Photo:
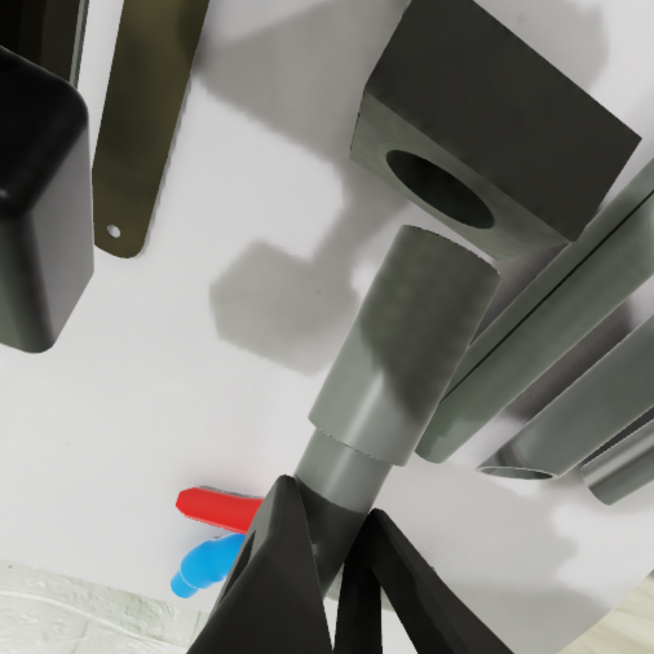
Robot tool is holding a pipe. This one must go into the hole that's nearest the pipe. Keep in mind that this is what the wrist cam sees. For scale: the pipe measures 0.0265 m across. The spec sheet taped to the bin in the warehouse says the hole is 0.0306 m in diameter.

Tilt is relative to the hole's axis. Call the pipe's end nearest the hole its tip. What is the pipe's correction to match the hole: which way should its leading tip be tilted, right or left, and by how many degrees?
Right, 5 degrees
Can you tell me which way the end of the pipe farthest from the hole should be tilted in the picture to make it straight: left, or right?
Left
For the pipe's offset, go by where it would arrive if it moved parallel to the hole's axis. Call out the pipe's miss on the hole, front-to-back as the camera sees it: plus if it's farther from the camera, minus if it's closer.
-10.5 mm
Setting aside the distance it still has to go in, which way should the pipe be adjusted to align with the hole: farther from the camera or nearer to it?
Farther
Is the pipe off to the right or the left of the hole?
It's off to the right.
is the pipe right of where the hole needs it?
yes
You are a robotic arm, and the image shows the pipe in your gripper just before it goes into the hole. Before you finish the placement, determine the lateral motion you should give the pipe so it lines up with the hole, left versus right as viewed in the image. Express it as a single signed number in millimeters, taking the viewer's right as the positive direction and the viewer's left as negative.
-9.4 mm
